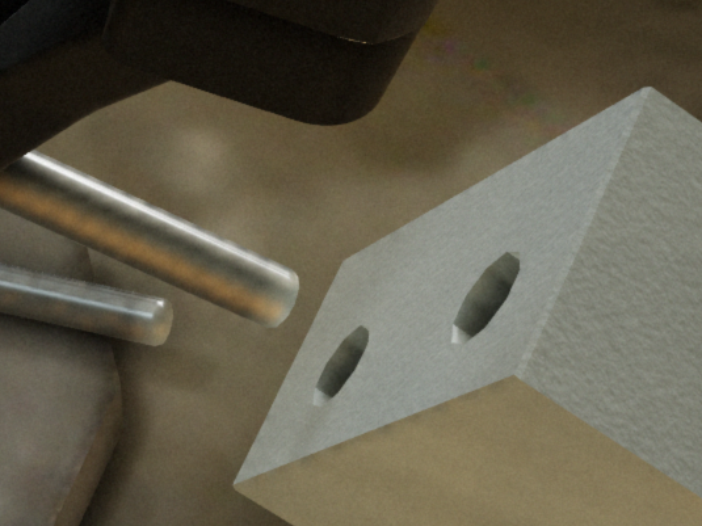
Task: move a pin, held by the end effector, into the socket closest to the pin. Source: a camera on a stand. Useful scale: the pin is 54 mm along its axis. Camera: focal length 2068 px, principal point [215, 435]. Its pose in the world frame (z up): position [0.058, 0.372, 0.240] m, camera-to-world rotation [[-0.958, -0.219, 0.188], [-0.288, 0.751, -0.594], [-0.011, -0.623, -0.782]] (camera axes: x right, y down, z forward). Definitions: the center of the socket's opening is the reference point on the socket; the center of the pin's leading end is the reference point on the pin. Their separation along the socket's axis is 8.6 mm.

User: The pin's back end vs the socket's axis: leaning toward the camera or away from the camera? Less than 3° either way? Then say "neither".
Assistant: Toward
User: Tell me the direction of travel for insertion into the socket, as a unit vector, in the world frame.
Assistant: [-0.86, 0.00, -0.52]
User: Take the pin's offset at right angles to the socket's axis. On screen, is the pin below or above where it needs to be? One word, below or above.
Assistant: above
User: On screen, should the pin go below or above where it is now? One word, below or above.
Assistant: below
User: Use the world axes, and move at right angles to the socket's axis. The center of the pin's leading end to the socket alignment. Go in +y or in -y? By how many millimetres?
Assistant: +y, 3.4 mm
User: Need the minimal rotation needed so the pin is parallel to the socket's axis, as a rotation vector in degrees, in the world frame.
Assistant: [5, -1, -8]
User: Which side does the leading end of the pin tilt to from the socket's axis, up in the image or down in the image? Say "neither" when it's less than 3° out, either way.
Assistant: Up
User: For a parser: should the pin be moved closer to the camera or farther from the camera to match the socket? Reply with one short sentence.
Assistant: It should be moved closer to the camera.
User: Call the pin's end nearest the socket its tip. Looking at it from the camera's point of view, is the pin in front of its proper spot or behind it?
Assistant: behind
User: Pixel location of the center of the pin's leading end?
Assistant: [287, 302]
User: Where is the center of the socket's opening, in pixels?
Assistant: [341, 365]
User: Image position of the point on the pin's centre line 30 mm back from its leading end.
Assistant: [47, 193]
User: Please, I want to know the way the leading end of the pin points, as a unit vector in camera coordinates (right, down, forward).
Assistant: [0.87, 0.37, 0.33]
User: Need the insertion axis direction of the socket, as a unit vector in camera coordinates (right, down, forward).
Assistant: [0.83, 0.51, 0.24]
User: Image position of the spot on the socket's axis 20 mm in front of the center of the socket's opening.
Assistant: [193, 271]
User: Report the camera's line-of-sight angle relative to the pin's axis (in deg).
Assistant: 70°
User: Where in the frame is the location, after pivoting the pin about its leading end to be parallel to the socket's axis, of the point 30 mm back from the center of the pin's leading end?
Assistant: [61, 157]
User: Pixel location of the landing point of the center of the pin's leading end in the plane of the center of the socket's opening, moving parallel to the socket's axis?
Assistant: [349, 342]
